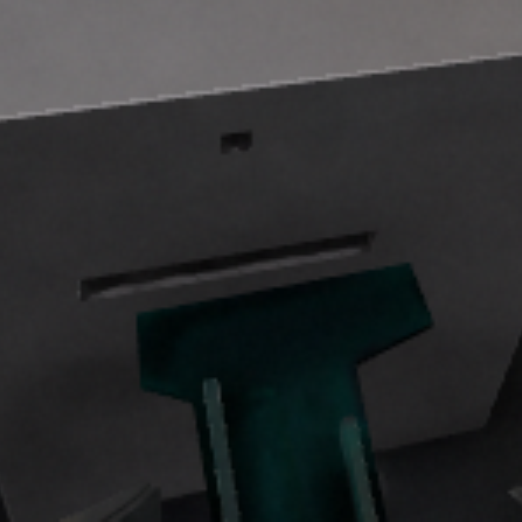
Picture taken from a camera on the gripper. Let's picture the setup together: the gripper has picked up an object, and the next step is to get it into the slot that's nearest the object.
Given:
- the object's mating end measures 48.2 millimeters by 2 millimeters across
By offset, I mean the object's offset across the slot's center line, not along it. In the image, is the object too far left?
No

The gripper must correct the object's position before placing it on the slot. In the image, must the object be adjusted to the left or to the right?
To the left

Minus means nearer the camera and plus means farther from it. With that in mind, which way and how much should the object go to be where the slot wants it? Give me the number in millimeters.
+5 mm

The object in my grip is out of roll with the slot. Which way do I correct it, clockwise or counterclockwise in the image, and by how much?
Clockwise, by 3°.

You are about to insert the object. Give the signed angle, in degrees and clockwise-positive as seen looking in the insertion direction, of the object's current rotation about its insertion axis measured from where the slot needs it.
-3°
